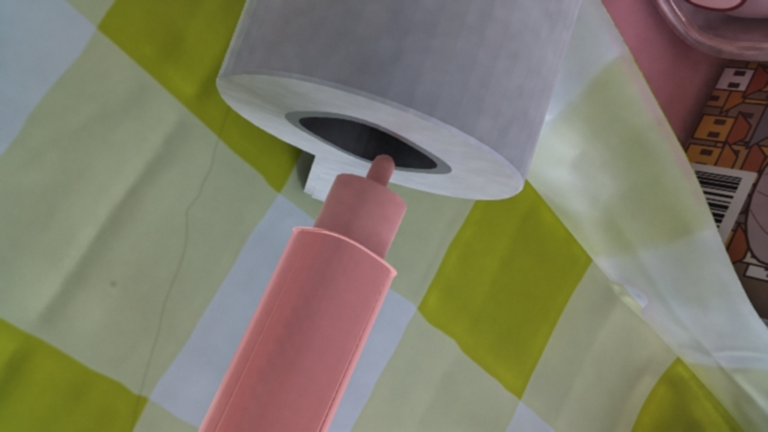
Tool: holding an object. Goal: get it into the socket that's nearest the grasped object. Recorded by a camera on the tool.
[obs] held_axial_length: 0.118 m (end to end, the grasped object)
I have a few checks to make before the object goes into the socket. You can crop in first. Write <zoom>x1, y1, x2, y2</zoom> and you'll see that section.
<zoom>160, 22, 570, 432</zoom>
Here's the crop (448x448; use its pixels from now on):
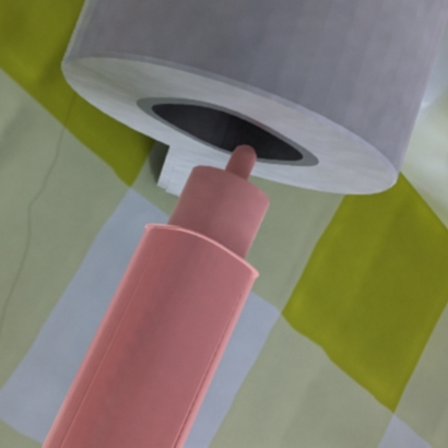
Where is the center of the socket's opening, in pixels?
(226,133)
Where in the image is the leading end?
(248,146)
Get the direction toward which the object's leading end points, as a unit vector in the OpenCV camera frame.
[0.39, -0.88, 0.29]
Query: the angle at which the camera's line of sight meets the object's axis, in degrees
69.5 degrees
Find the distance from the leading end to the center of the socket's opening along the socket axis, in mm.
1.1 mm
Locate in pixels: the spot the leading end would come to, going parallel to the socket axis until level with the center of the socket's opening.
(251,138)
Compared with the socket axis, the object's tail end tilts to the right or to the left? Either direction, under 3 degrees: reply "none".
left
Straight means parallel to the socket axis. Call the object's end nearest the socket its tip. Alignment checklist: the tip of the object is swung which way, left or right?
right
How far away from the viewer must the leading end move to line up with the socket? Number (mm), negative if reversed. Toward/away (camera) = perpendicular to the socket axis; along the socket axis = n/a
1.8
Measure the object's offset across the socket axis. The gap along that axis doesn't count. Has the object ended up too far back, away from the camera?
No
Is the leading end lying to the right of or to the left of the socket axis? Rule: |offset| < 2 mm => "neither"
right
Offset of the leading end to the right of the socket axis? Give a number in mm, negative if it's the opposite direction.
3.4
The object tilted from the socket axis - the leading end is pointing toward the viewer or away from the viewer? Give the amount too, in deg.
away, 8.0 degrees
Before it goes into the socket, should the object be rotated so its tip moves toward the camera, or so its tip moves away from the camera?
It should be rotated so its tip moves toward the camera.
